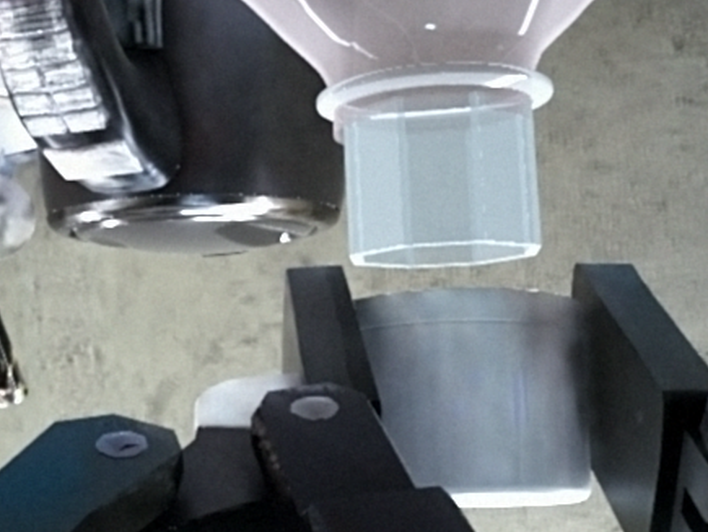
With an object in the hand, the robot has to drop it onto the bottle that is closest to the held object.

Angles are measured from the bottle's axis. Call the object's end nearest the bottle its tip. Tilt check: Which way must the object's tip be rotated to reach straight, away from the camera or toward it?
The tip must be rotated 6° toward the camera.
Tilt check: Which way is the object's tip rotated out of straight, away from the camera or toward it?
The tip is rotated 6° away from the camera.
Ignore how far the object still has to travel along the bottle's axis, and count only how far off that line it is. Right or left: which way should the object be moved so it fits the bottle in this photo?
left
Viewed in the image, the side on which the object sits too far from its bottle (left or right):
Right
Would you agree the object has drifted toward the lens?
Yes
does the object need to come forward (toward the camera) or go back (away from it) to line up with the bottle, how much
back, 13 mm
